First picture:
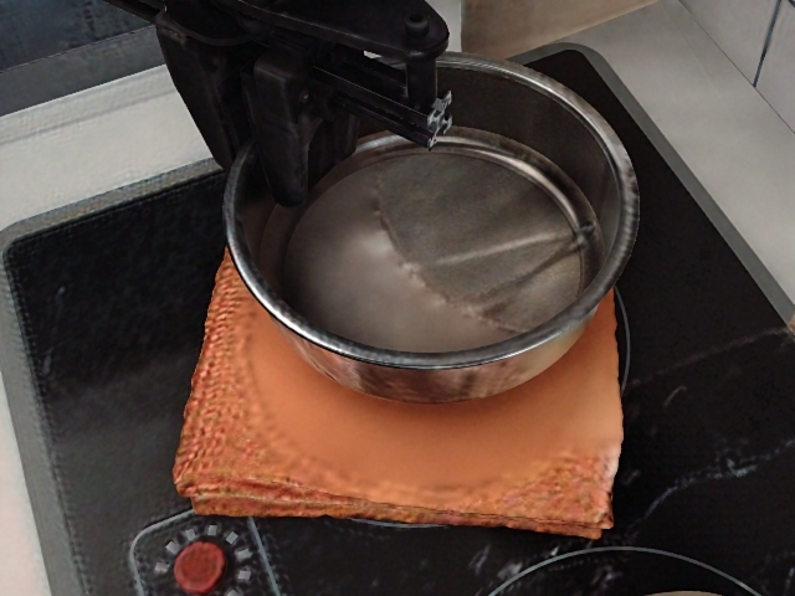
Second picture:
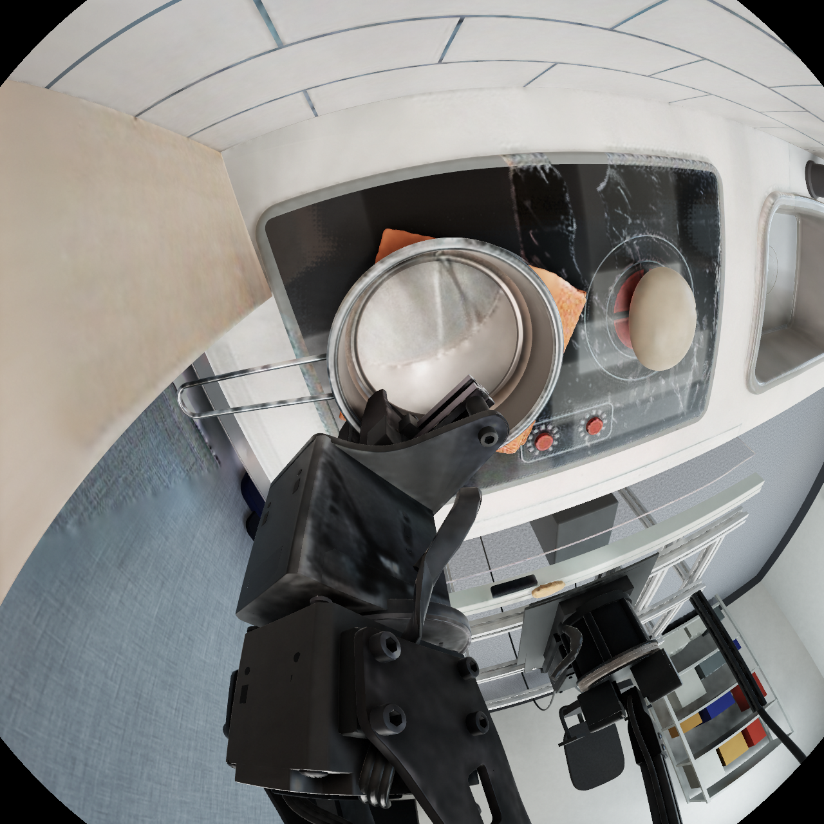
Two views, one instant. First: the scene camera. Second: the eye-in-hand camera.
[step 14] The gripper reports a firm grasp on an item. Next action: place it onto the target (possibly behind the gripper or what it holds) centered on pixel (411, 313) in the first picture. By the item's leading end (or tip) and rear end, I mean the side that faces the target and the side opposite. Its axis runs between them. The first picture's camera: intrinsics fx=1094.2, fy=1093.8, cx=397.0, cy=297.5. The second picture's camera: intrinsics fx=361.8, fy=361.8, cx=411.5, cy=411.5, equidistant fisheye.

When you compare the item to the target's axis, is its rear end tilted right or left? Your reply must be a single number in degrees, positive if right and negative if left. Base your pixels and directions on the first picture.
1

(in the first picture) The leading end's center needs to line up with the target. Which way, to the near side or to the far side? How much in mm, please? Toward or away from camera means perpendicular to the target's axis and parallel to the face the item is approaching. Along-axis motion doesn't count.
Near side, 13.6 mm

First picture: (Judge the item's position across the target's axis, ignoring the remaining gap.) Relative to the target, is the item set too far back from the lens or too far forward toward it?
Too far back from the lens, 13.6 mm.

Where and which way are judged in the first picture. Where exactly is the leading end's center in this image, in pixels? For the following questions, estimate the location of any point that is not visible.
(431, 264)

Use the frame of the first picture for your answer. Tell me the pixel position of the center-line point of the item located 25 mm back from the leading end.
(429, 202)

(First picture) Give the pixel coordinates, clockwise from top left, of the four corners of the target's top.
(246, 149), (619, 165), (624, 526), (162, 491)

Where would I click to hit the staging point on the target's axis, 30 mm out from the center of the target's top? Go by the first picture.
(406, 241)

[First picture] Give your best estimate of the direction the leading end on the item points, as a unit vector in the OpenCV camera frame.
[0.04, 0.58, 0.81]

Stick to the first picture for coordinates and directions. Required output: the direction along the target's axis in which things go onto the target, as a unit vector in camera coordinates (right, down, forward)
[0.05, 0.57, 0.82]

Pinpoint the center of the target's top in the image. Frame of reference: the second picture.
(463, 355)

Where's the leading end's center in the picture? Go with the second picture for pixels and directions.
(440, 342)

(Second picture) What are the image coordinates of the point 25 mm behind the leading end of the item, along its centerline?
(450, 361)

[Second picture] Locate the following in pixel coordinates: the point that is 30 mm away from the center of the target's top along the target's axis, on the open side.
(481, 380)

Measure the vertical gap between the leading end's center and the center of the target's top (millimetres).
2.4 mm

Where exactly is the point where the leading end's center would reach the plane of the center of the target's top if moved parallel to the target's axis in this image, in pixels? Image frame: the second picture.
(439, 341)

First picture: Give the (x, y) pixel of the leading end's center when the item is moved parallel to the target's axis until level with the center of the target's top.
(431, 269)

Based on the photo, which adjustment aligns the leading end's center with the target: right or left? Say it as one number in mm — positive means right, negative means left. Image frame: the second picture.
12.7

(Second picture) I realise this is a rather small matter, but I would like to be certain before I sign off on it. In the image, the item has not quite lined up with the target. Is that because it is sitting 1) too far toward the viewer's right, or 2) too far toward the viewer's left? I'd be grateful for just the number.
2
